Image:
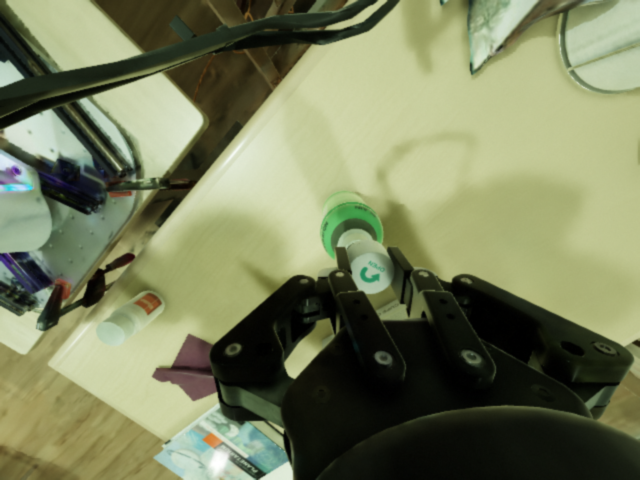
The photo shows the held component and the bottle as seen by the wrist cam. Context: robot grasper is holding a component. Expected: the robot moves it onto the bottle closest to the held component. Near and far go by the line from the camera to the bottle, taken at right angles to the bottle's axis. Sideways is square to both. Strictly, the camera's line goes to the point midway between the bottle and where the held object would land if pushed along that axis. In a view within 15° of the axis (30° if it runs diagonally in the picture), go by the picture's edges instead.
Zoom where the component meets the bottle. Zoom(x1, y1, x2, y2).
zoom(310, 200, 410, 300)
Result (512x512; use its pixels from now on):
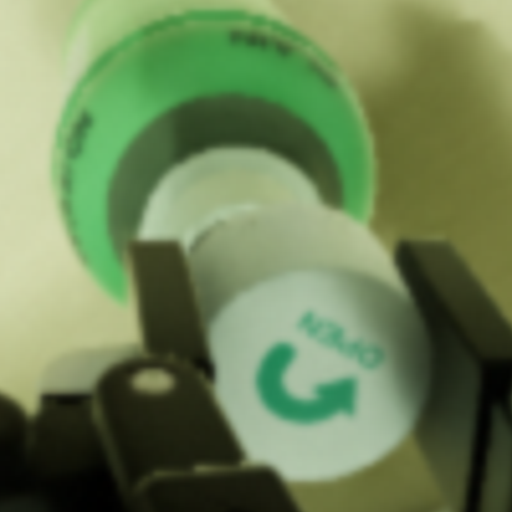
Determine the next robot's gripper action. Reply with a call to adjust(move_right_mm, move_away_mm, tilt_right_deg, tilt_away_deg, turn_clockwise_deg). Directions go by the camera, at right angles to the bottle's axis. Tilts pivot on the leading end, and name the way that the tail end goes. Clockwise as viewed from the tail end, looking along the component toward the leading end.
adjust(-3.4, 5.3, 0, -4, 0)
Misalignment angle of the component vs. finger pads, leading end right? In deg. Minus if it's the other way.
0
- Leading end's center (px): (283, 306)
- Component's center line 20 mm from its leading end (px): (311, 376)
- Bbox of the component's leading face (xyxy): [171, 200, 397, 405]
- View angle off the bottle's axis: 21 degrees
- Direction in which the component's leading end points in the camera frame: [0.01, -0.35, 0.94]
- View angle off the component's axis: 27 degrees
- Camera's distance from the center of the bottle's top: 20.1 cm
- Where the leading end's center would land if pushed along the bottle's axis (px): (257, 241)
